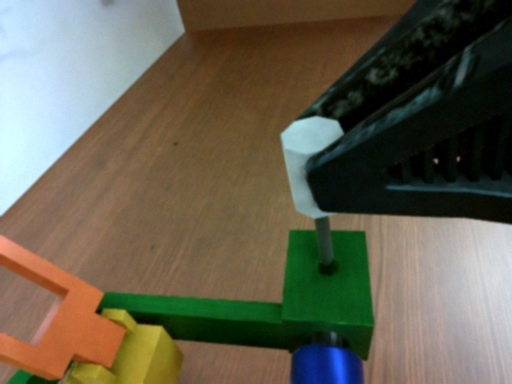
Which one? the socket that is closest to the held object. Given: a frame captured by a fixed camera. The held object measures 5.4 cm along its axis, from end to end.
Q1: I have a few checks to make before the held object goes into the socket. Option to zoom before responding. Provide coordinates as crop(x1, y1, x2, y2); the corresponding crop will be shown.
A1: crop(270, 200, 380, 310)
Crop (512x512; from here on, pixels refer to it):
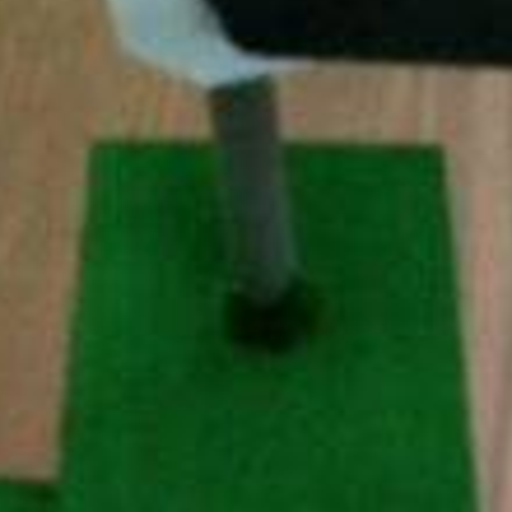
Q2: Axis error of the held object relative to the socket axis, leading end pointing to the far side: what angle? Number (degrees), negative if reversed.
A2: 0
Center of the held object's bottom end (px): (265, 296)
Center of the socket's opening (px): (262, 306)
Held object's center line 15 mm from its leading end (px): (250, 169)
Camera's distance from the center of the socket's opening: 12.3 cm
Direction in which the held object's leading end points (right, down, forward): [0.21, 0.71, 0.68]
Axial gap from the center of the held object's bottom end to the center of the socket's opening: 1.2 mm
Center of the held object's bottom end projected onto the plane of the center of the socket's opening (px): (265, 305)
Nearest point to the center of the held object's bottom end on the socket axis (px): (262, 297)
